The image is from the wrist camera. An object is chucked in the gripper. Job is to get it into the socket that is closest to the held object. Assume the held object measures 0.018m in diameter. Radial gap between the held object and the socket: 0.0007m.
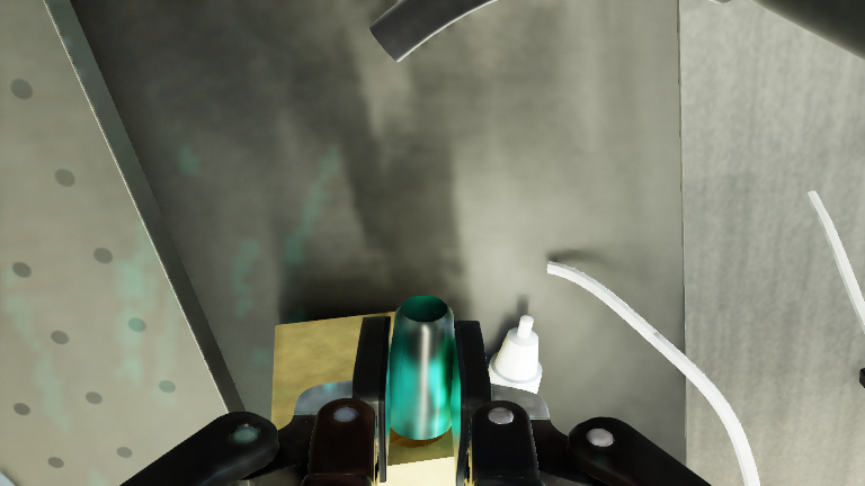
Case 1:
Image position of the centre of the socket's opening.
(414, 420)
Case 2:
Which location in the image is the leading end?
(420, 414)
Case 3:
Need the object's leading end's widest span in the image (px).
68
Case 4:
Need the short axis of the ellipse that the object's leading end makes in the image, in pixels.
48
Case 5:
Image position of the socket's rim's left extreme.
(376, 422)
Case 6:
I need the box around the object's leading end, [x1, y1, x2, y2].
[386, 391, 454, 439]
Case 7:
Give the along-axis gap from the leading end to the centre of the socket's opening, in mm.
1.9
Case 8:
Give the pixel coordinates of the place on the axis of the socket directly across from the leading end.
(413, 414)
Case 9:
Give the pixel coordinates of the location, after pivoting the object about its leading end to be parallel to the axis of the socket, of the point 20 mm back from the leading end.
(417, 354)
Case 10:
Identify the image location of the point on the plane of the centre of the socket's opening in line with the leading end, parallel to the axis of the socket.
(420, 419)
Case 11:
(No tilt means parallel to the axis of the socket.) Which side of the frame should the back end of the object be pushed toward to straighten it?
Left
